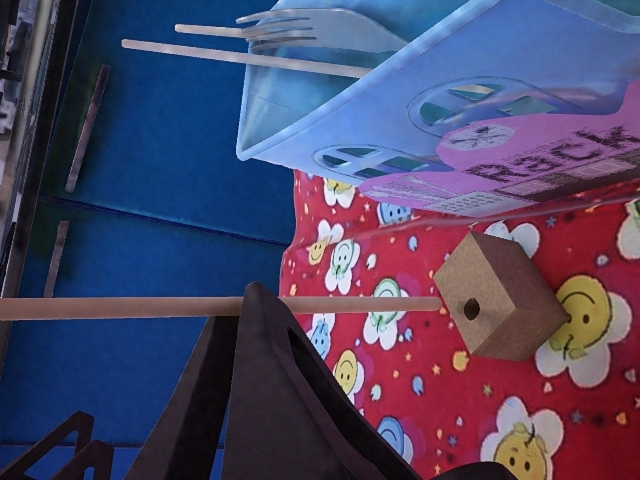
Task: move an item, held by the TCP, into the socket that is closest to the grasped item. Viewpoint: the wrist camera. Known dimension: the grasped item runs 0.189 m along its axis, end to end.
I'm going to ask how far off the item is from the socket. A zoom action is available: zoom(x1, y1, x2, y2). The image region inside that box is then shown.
zoom(360, 220, 510, 370)
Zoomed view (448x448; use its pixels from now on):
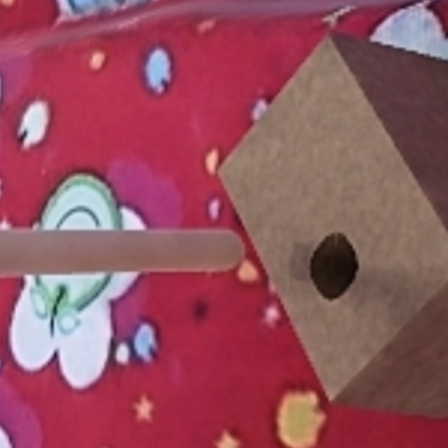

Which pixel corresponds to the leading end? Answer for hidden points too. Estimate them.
(230, 249)

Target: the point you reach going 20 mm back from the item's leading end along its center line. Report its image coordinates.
(148, 250)

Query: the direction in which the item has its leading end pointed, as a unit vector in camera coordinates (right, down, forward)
[0.65, 0.08, 0.75]

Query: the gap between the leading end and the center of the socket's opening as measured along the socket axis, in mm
11.4 mm

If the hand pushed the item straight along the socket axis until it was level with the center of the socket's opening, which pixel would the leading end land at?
(297, 261)

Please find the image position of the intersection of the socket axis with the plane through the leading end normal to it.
(265, 254)

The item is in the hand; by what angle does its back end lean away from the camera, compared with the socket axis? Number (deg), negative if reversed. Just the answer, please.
-22

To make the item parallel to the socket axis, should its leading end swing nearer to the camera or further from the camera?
Nearer

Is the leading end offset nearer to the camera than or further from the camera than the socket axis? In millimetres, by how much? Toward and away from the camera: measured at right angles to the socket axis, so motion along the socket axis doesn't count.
Further, 6.8 mm

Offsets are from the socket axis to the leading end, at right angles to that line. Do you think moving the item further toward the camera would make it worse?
No

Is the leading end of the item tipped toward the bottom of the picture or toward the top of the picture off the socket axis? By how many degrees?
Up, 5°

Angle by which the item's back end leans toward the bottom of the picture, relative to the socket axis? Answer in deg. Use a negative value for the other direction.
5
